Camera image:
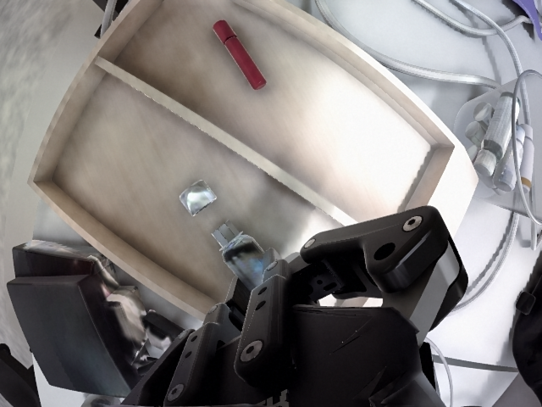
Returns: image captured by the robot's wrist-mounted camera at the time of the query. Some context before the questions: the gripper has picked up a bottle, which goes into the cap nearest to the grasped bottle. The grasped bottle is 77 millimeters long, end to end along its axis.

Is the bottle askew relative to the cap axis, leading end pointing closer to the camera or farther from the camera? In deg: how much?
1.2 degrees farther
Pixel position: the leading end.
[220, 226]
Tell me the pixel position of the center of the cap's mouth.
[204, 206]
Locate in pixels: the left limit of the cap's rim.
[194, 215]
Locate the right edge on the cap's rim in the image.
[215, 198]
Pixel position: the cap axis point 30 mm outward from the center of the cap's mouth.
[237, 248]
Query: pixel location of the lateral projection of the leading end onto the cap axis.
[220, 226]
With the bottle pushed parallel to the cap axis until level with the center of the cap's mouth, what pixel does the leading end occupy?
[204, 207]
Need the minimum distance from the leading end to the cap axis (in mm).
2.0
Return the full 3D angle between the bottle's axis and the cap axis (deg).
1.3
